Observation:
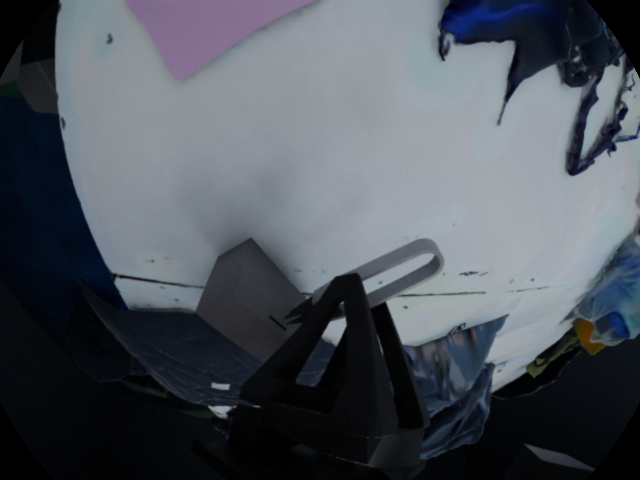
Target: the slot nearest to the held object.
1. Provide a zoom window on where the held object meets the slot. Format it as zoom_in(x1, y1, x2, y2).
zoom_in(240, 270, 340, 370)
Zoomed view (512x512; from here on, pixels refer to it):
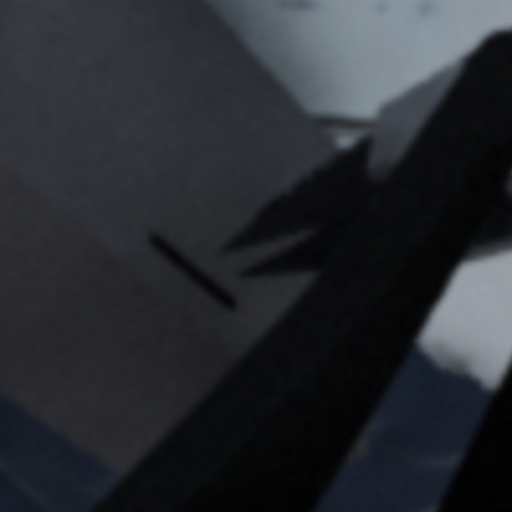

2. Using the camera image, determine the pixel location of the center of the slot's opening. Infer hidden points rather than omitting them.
(194, 273)

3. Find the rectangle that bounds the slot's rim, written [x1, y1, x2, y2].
[150, 229, 235, 313]

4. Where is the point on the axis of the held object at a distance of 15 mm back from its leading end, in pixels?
(313, 231)

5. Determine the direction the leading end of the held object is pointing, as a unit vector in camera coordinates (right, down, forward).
[-0.81, 0.45, 0.38]

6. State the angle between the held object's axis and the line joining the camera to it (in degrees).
52 deg

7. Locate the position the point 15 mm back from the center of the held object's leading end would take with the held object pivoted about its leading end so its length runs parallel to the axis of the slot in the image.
(322, 229)

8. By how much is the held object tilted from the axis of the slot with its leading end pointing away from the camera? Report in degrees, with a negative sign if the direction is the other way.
9

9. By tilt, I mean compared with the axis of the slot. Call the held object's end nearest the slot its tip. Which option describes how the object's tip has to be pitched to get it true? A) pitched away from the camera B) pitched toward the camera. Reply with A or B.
B

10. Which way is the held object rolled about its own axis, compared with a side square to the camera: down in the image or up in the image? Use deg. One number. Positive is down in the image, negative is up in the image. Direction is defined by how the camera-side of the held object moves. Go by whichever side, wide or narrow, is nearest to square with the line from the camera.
35

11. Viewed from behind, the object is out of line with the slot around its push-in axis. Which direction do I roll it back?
Counterclockwise

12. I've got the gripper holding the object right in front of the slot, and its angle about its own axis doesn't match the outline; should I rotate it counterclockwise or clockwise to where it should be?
Rotate it 11° counterclockwise.

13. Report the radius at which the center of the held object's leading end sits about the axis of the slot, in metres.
0.0005 m
